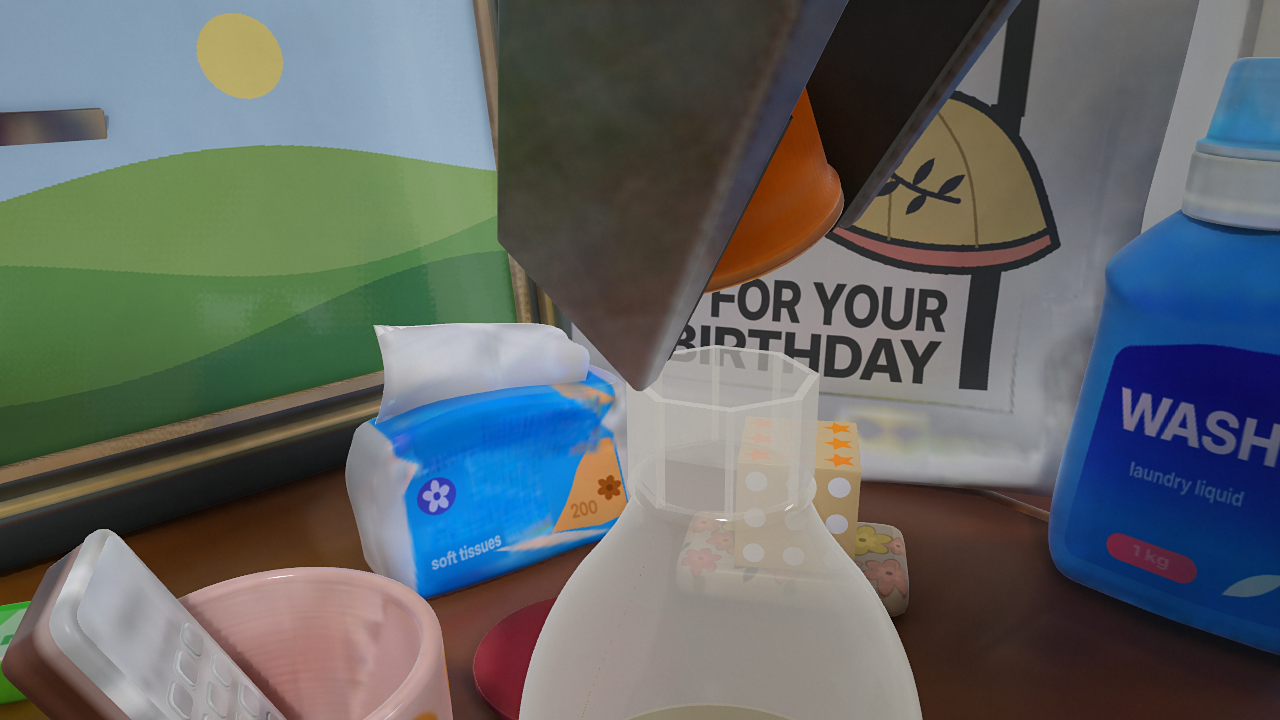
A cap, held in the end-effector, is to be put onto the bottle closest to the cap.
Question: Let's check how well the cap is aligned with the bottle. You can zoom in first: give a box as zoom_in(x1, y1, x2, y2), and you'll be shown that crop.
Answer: zoom_in(560, 130, 900, 470)
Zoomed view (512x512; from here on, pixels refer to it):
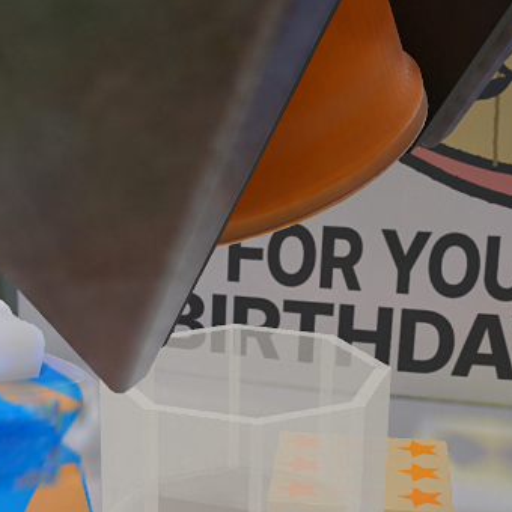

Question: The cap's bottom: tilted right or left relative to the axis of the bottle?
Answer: right

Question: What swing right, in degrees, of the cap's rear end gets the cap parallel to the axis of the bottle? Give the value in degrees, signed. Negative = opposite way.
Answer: 18

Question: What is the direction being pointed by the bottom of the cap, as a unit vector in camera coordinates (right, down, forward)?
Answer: [0.34, 0.80, 0.50]

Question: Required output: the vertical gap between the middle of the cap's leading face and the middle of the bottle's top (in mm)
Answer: 21.3

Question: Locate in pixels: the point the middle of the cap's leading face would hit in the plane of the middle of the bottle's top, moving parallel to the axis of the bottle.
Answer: (241, 371)

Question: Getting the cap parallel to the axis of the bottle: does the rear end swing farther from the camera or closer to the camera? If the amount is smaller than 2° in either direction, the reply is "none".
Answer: farther

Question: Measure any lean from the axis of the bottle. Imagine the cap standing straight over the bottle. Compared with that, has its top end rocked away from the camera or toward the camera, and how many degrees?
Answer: Toward the camera, 14 degrees.

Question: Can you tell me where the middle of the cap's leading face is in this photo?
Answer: (246, 155)

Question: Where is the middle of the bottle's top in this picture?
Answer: (245, 368)

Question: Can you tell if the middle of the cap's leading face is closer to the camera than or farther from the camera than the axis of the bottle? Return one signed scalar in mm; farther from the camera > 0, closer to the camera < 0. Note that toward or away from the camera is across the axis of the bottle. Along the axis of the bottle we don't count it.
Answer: -1.0

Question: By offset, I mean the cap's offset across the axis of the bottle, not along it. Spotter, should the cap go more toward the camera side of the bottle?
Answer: No

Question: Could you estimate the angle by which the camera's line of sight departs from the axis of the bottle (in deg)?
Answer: 70
